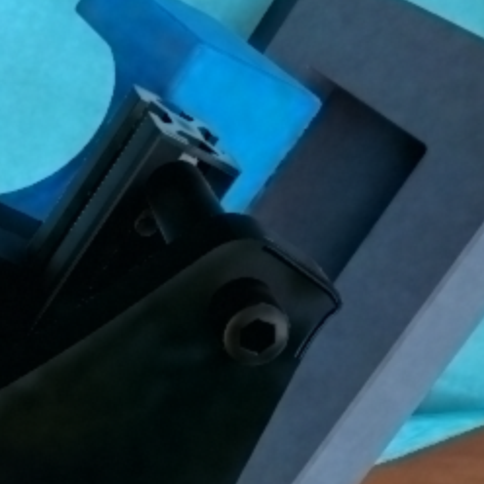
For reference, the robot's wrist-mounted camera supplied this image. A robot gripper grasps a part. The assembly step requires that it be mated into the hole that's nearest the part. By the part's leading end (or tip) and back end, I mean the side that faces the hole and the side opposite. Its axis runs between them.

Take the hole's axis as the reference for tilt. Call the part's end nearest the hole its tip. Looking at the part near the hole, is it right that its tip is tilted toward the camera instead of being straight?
No

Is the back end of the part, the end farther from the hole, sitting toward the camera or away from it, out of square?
Toward the camera

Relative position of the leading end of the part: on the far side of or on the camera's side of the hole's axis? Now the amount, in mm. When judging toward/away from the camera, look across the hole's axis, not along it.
Far side, 0.1 mm

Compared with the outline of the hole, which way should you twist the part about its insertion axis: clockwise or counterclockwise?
Twist it counterclockwise.

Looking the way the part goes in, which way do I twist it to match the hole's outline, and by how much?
Counterclockwise, 2°

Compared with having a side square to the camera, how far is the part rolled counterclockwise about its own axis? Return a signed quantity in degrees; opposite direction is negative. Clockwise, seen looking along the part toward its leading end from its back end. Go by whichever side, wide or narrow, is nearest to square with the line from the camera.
-24

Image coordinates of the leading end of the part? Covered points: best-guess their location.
x=168, y=192

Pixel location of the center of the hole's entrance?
x=272, y=233

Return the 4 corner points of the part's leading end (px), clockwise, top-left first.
x=216, y=18, x=327, y=103, x=116, y=386, x=45, y=262

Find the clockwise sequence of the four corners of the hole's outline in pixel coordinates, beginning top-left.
x=305, y=62, x=429, y=147, x=233, y=424, x=148, y=300

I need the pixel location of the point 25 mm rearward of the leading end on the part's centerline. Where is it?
x=66, y=156

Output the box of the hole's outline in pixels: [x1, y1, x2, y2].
[148, 62, 429, 424]

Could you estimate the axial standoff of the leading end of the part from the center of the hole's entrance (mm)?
28.5 mm

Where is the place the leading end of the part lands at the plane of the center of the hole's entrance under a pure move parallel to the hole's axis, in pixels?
x=272, y=229

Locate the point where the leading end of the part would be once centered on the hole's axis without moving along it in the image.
x=168, y=197

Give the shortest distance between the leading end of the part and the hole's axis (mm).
0.7 mm
